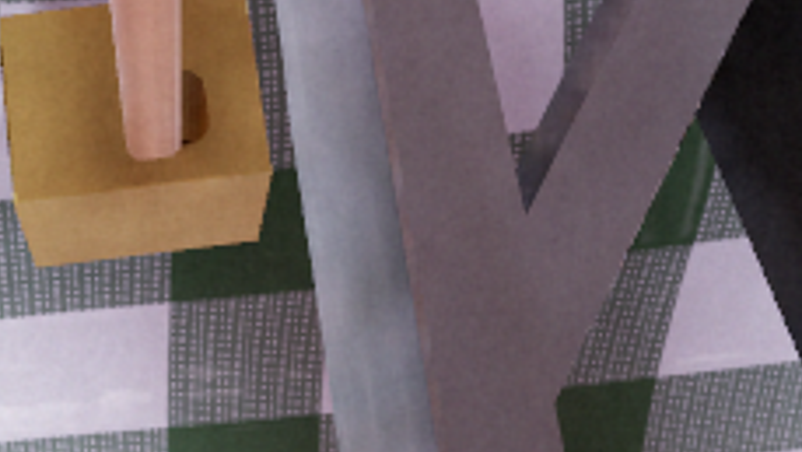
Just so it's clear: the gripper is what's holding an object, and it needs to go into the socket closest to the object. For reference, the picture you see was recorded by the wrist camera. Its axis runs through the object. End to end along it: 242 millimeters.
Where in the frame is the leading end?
(152, 134)
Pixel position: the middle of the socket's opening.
(168, 108)
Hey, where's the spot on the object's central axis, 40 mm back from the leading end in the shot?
(145, 25)
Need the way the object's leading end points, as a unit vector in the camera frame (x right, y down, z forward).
[0.02, 0.37, 0.93]
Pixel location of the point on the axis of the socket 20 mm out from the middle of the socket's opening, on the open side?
(168, 58)
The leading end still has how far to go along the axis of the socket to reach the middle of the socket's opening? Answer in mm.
Can't tell exactly from nearly end-on: probably 0 to 18 mm. A side view would help.
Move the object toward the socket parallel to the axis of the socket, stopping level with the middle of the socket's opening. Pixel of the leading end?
(152, 140)
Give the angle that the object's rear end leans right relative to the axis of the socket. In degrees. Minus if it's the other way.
-0.3
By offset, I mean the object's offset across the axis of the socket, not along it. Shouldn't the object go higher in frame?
Yes
